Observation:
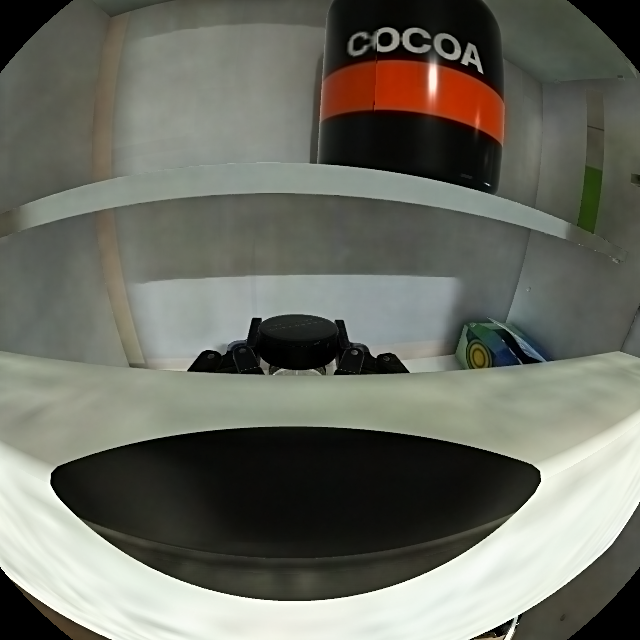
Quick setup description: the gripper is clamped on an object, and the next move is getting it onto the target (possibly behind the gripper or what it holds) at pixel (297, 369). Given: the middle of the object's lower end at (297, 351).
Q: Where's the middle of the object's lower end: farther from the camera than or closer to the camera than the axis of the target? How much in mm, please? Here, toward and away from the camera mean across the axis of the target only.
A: 13.8 mm closer
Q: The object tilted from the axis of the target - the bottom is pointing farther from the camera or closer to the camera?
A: Closer
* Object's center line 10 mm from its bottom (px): (298, 338)
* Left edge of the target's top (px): (266, 368)
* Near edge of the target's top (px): (297, 389)
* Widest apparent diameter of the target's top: 61 px
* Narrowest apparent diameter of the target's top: 37 px
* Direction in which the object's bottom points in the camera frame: [-0.05, 0.95, 0.32]
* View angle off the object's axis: 64°
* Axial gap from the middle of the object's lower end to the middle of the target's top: 26.6 mm
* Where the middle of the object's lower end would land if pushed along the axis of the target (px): (297, 380)
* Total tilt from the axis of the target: 9°
